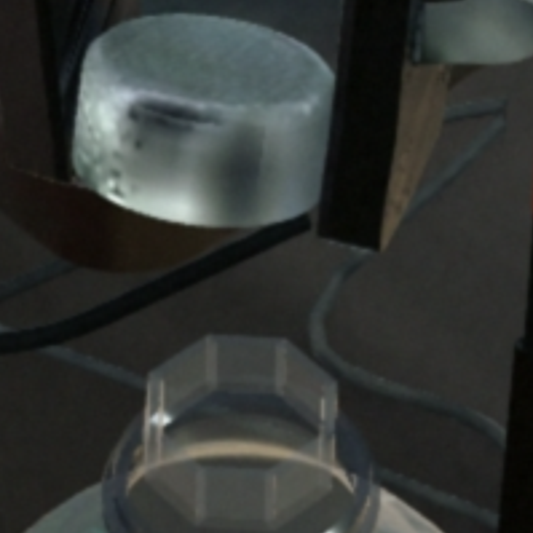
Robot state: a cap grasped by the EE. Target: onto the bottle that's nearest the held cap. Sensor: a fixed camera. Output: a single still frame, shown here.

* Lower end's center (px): (198,168)
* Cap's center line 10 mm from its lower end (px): (210,77)
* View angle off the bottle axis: 41°
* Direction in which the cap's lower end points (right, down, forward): [-0.14, 0.88, 0.46]
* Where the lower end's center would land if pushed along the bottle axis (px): (199,377)
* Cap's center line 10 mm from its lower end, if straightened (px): (198,96)

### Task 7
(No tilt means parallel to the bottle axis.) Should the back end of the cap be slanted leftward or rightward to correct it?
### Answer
It should be slanted leftward.

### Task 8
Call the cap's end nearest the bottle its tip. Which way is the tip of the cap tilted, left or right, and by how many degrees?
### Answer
Left, 7 degrees

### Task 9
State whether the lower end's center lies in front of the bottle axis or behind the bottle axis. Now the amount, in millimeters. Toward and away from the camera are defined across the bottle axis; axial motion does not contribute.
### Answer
4.0 mm behind

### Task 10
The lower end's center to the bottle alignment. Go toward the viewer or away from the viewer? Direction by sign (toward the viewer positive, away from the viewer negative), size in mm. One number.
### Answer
4.0

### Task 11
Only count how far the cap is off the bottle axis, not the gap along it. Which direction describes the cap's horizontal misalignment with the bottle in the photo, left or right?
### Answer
Left

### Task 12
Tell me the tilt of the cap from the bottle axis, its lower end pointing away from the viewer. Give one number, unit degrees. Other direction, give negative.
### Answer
-21

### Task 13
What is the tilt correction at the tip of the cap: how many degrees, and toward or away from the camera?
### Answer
21° away from the camera
